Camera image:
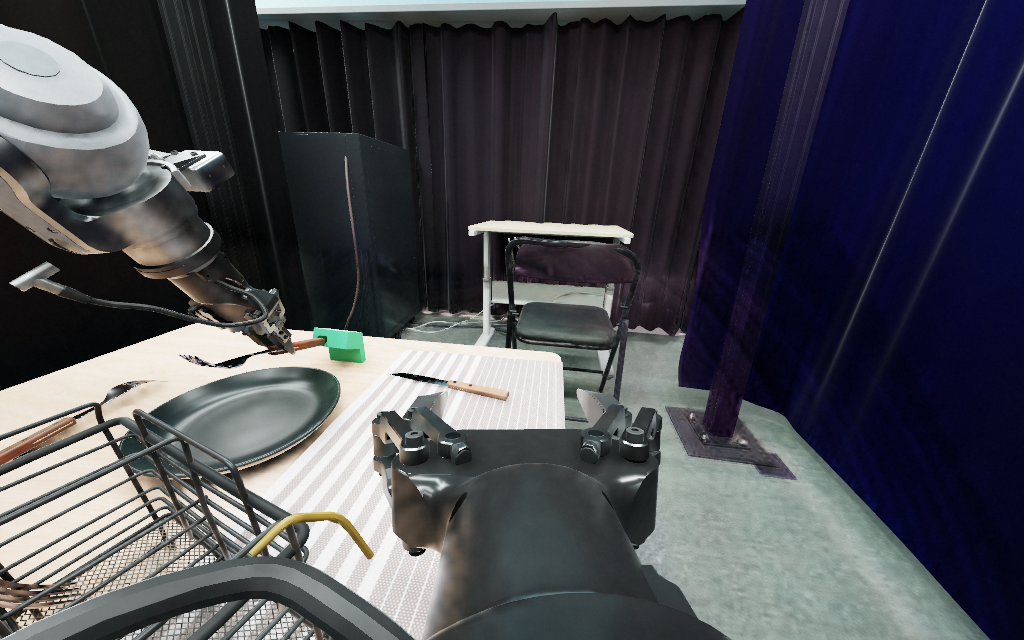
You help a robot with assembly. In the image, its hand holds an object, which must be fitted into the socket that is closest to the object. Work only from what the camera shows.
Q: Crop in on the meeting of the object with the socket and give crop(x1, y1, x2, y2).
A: crop(250, 280, 350, 380)
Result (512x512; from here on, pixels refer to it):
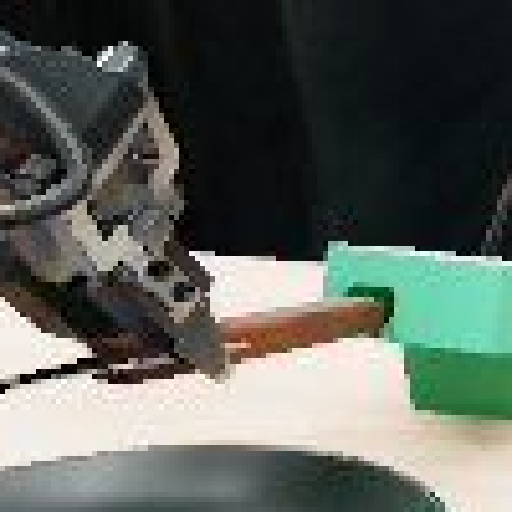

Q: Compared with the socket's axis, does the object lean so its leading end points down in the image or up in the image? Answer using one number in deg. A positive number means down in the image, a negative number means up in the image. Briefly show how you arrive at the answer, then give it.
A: Leading end at (360, 313)
50 mm back along its center line: (245, 336)
If it were straight, that would be at (242, 311)
The difference has a component of 24.9 px down in the image
At about 3.49 px/mm, that's 24.9 / 3.49 = 7.1 mm
Its tail end leans asin(7.1 / 50) = 8° that way, so its leading end points up in the image
=> -8

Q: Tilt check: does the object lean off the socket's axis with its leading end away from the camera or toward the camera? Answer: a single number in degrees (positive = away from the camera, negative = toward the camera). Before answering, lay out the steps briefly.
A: Leading end at (360, 313)
50 mm back along its center line: (245, 336)
If it were straight, that would be at (242, 311)
The difference has a component of 3.4 px toward the camera
At about 3.22 px/mm, that's 3.4 / 3.22 = 1.1 mm
Its tail end leans asin(1.1 / 50) = 1° that way, so its leading end points away from the camera
=> 1
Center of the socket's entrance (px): (369, 303)
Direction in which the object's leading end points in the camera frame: [0.08, -0.07, 0.99]
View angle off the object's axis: 36°
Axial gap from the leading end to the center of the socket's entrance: 2.7 mm
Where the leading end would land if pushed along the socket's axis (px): (366, 313)
